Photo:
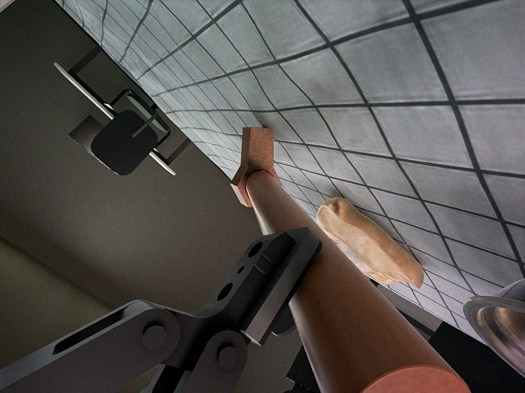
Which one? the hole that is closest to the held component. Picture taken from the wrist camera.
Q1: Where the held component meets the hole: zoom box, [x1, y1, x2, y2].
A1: [200, 110, 350, 260]
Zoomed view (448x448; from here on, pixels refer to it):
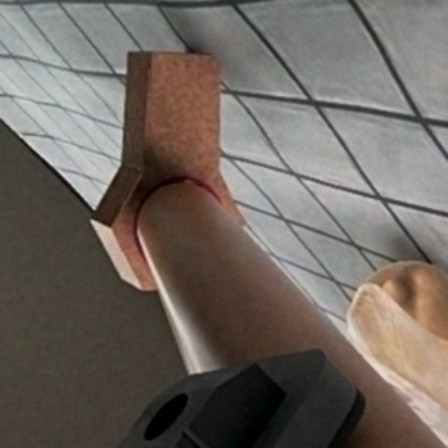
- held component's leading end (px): (180, 225)
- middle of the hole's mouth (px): (180, 226)
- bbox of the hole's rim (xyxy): [137, 180, 222, 271]
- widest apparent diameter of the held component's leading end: 87 px
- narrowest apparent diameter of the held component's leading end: 85 px
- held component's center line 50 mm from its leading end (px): (203, 263)
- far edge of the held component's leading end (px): (220, 242)
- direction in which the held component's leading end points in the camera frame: [-0.12, -0.21, 0.97]
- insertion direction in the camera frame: [-0.41, -0.19, 0.89]
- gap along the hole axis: 7.3 mm
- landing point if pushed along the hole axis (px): (171, 222)
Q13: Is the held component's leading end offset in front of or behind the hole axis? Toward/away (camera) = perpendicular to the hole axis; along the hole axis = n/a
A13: in front
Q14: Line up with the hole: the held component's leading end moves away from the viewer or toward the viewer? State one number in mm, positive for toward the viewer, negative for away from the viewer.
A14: -3.4
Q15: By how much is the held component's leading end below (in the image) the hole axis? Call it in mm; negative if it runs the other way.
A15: -0.2
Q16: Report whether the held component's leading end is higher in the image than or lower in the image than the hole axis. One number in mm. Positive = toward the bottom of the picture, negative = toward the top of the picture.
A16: -0.2
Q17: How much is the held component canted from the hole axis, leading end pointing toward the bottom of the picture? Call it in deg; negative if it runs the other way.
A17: -7
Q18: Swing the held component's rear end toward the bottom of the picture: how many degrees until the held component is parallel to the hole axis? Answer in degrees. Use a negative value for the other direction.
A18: -7
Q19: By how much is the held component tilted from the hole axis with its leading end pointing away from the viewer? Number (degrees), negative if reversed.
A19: +16
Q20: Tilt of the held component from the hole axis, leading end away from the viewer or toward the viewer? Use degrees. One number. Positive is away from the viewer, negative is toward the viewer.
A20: +16
